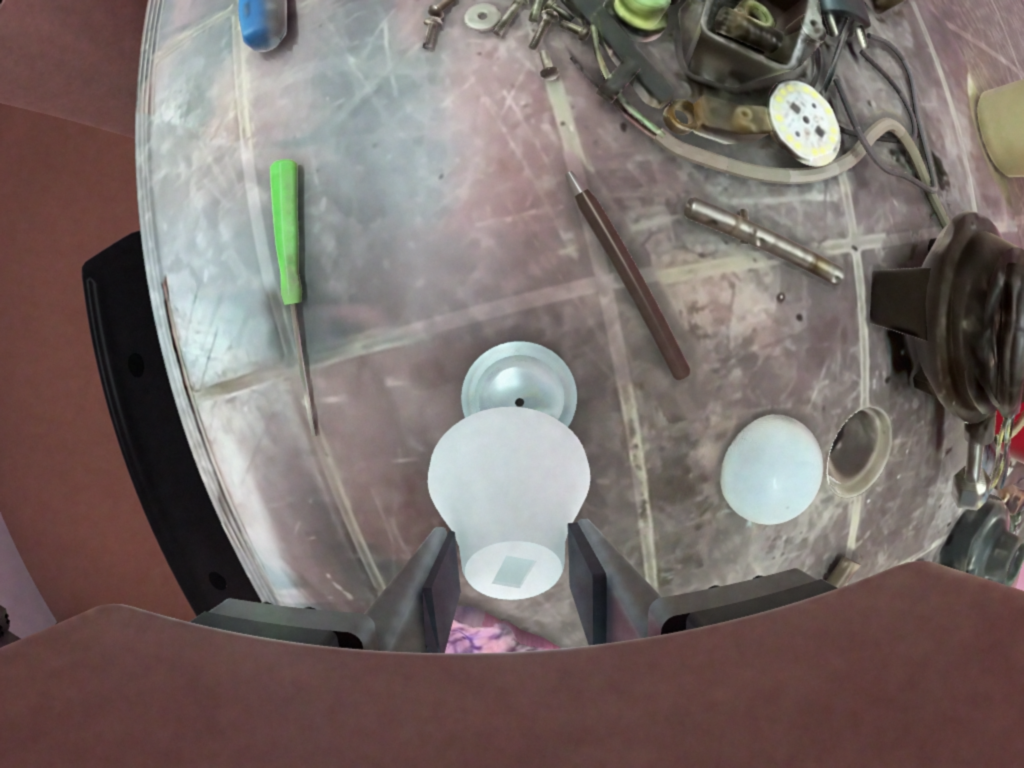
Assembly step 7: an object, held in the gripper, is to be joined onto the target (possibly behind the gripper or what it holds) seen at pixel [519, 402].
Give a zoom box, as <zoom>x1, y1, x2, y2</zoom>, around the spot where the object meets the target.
<zoom>380, 300, 670, 590</zoom>
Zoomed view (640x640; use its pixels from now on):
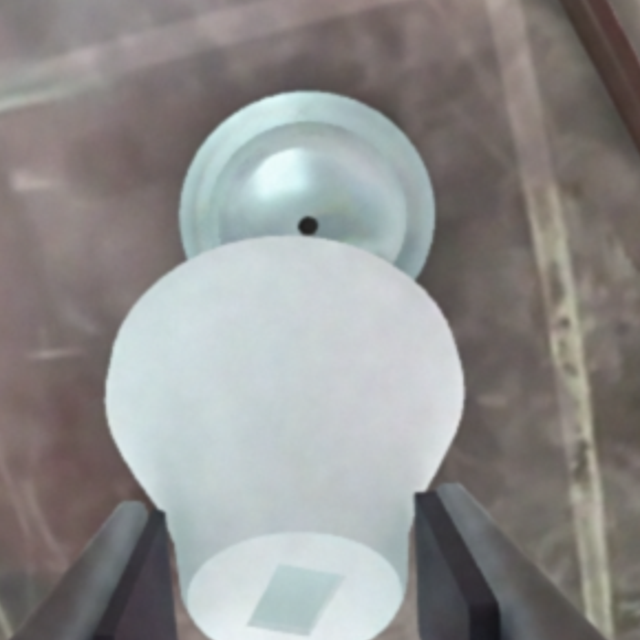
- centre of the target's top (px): (308, 226)
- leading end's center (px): (284, 380)
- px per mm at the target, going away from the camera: 5.0
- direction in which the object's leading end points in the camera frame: [-0.04, -0.46, 0.89]
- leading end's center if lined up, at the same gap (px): (312, 277)
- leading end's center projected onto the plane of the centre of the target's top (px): (284, 315)
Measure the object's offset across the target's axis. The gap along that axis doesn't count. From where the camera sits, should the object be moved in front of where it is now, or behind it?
in front
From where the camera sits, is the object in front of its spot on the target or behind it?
behind
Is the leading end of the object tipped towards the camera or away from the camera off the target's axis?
towards
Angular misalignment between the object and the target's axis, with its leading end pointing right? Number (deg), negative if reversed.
-1
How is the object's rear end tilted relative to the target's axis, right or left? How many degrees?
1° right
